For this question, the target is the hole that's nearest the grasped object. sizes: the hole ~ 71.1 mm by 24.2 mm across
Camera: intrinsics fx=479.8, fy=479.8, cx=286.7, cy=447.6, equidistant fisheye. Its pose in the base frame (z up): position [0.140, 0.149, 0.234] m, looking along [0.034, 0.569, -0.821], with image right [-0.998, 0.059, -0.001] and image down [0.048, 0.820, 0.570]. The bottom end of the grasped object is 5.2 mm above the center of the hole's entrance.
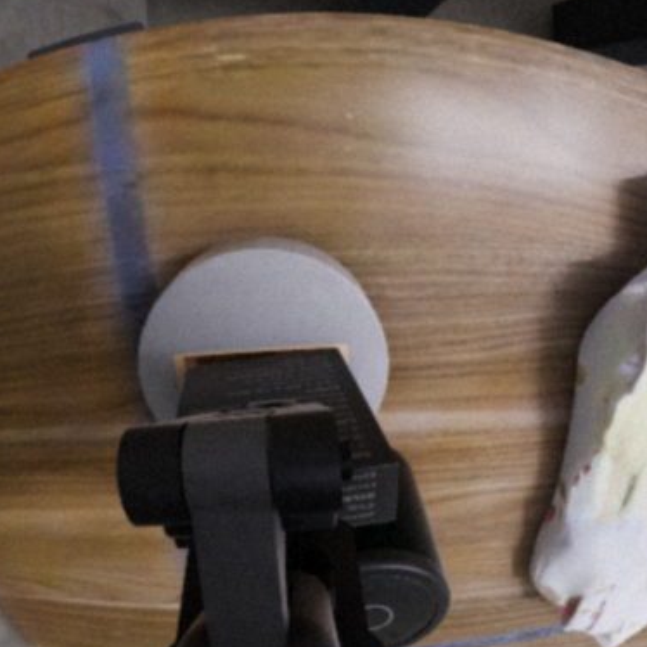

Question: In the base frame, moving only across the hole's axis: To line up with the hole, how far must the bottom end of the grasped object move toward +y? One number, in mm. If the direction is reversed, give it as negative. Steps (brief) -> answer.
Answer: Move to the right ≈ -1.7 mm, along [-0.99, 0.17, 0.00]
Move further from the camera ≈ 0.3 mm, along [0.17, 0.99, 0.00]
y: -1.7 × 0.17 + 0.3 × 0.99 = 0.0 mm
Final answer: 0.0
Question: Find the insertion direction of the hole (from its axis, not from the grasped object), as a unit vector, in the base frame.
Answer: [0.00, 0.00, -1.00]
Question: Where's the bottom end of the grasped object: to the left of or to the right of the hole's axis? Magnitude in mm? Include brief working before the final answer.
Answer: Leading end at (265, 379), hole at (261, 375)
Gap along the axis ≈ 5.2 mm
Pushed straight in, it lands at (265, 374)
Its miss has a component of 3.7 px to the right
Scale that way ≈ 2.15 px/mm
Offset = 3.7 / 2.15 = 1.7 mm
Final answer: right, 1.7 mm
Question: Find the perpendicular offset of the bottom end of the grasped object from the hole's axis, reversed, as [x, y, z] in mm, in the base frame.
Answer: [1.7, 0.0, 0.0]
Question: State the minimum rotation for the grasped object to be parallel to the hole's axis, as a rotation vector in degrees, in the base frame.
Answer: [-2, 6, 0]
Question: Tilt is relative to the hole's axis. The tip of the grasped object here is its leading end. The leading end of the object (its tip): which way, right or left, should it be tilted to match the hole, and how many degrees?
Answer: Right, 5°
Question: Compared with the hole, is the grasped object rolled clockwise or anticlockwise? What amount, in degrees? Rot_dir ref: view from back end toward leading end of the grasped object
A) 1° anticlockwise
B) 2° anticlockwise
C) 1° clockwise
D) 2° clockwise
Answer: B
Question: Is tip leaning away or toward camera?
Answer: away
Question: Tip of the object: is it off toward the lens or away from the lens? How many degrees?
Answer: Away from the lens, 3°
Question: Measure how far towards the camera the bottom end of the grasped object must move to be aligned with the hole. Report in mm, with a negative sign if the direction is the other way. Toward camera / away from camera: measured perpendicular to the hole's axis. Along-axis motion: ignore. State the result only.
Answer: -0.3
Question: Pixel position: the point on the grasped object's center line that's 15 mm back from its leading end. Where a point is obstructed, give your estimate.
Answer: (267, 394)
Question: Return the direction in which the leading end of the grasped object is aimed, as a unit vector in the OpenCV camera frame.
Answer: [-0.10, -0.54, 0.84]
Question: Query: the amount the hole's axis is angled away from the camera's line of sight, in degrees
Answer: 26°
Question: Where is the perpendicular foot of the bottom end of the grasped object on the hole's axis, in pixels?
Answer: (261, 380)
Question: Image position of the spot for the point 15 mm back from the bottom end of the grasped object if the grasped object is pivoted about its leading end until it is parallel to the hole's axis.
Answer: (263, 395)
